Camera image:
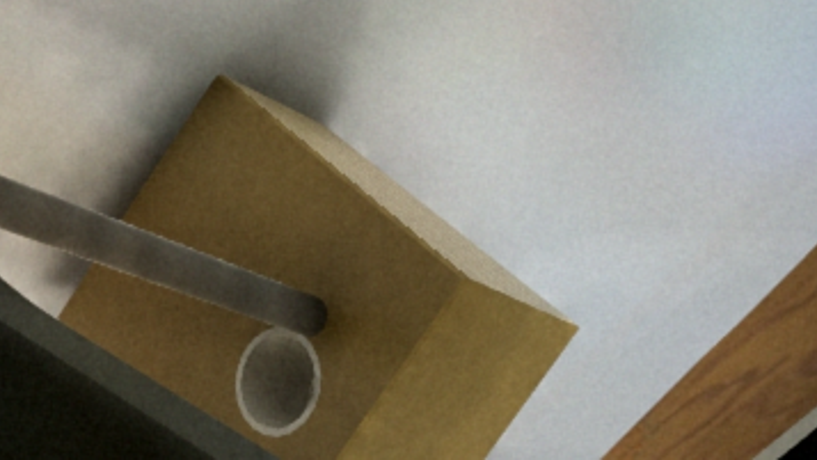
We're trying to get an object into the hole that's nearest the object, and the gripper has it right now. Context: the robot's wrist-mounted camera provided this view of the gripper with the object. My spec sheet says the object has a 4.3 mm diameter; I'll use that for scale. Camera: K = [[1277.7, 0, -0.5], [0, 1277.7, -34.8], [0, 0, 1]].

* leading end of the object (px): (310, 316)
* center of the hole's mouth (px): (276, 380)
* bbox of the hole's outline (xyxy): [241, 334, 314, 428]
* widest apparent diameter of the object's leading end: 42 px
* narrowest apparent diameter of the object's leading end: 33 px
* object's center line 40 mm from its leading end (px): (38, 215)
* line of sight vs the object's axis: 38.1°
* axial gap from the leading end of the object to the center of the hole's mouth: 0 mm
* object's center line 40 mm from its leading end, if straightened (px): (33, 213)
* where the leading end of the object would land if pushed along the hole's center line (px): (313, 317)

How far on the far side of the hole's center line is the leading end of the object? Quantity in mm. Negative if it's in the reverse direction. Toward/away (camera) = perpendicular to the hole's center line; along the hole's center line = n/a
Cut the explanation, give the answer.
-2

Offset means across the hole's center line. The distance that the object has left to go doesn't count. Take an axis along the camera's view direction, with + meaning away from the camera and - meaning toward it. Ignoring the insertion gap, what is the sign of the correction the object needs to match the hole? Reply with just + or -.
+

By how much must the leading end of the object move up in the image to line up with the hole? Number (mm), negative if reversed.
-8
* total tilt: 1.0°
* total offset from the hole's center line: 8 mm
